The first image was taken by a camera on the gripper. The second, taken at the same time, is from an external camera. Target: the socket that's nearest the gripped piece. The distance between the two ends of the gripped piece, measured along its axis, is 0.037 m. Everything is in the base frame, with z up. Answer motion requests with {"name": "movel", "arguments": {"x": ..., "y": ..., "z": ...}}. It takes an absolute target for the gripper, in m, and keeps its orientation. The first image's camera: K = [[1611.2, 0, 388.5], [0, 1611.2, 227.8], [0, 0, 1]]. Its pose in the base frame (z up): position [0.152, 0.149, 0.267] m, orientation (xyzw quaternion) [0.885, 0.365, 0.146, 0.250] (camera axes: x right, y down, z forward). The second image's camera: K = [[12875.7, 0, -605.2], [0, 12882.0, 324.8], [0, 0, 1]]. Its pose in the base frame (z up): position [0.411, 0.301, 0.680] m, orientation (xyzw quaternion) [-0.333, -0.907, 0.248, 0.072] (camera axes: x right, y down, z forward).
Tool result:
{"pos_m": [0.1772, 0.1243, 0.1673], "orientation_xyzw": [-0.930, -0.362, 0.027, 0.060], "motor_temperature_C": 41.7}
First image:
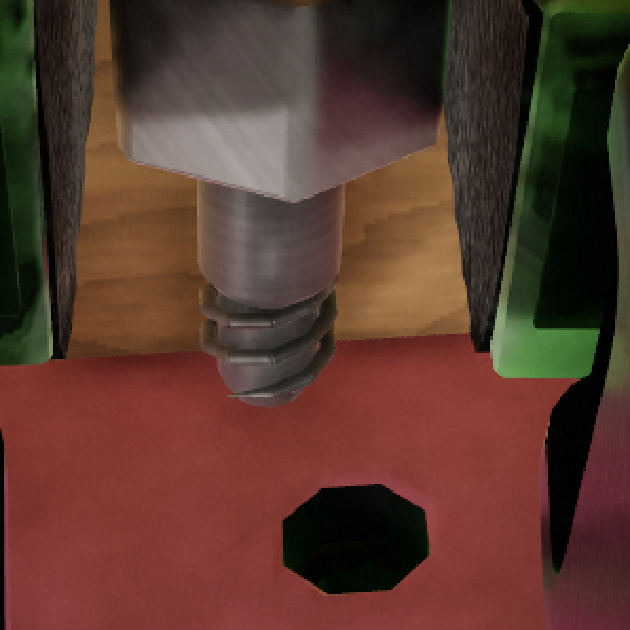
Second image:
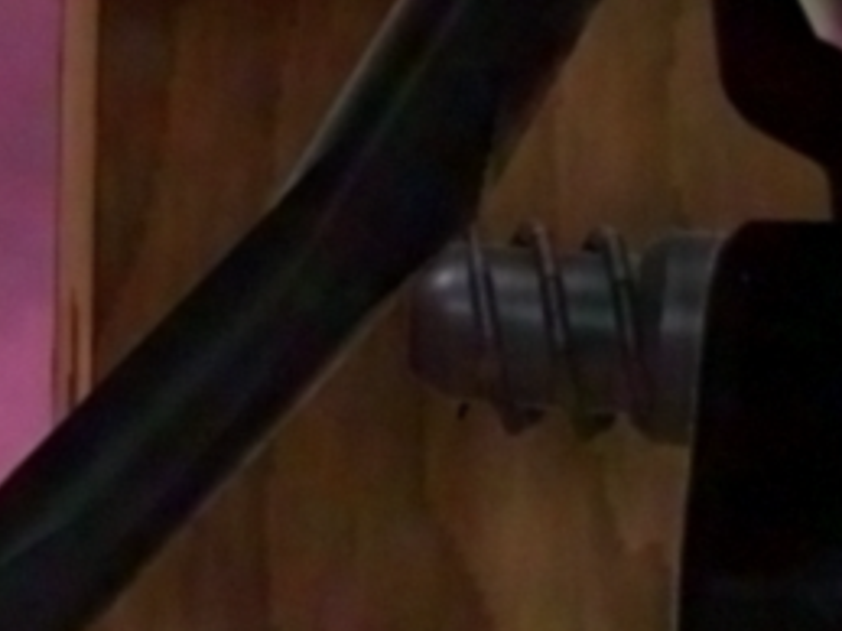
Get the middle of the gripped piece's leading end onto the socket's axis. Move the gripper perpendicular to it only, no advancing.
{"name": "movel", "arguments": {"x": 0.1812, "y": 0.1286, "z": 0.1677}}

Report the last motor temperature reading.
41.7 C

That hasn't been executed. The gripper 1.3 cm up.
{"name": "movel", "arguments": {"x": 0.1772, "y": 0.1243, "z": 0.1803}}
